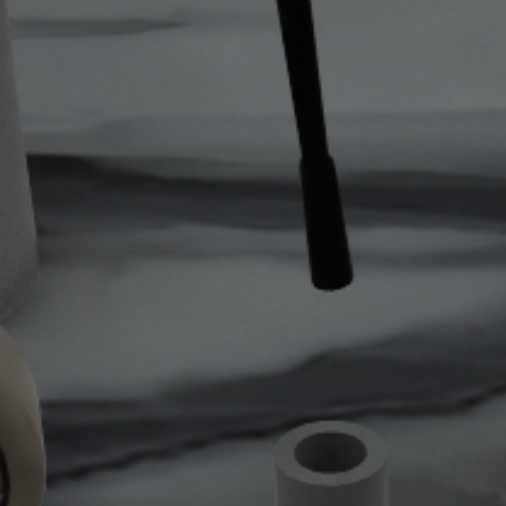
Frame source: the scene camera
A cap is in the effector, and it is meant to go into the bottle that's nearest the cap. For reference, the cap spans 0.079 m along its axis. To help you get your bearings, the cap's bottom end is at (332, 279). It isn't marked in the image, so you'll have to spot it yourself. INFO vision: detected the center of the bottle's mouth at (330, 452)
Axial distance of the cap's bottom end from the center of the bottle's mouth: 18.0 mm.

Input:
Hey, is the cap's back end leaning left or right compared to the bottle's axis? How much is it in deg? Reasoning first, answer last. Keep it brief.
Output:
Lower end at (332, 279)
20 mm back along its center line: (304, 79)
If it were straight, that would be at (328, 71)
The difference has a component of 23.9 px left
At about 11.75 px/mm, that's 23.9 / 11.75 = 2.0 mm
Its back end leans asin(2.0 / 20) = 6° that way, so its lower end points right
Answer: left, 6°

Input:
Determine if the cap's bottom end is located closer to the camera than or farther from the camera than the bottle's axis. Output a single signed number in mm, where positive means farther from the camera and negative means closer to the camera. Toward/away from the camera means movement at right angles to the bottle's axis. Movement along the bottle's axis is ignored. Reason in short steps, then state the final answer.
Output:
Lower end at (332, 279), bottle at (330, 452)
Gap along the axis ≈ 18.0 mm
Pushed straight in, it lands at (336, 440)
Its miss has a component of 11.4 px farther from the camera
Scale that way ≈ 5.77 px/mm
Offset = 11.4 / 5.77 = 2.0 mm
Answer: 2.0

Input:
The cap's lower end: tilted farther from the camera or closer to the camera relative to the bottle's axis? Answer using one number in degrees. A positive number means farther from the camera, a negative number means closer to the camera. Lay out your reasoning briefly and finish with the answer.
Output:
If it were straight, the cap would be seen about 61° from end-on
It's seen about 57° from end-on
Its back end leans 61 - 57 = 4° closer to the camera, so its lower end points farther from the camera
Answer: 4
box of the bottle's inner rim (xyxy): [293, 431, 367, 473]
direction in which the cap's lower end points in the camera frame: [0.11, 0.74, 0.67]
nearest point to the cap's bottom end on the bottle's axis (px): (326, 289)
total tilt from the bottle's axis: 7°
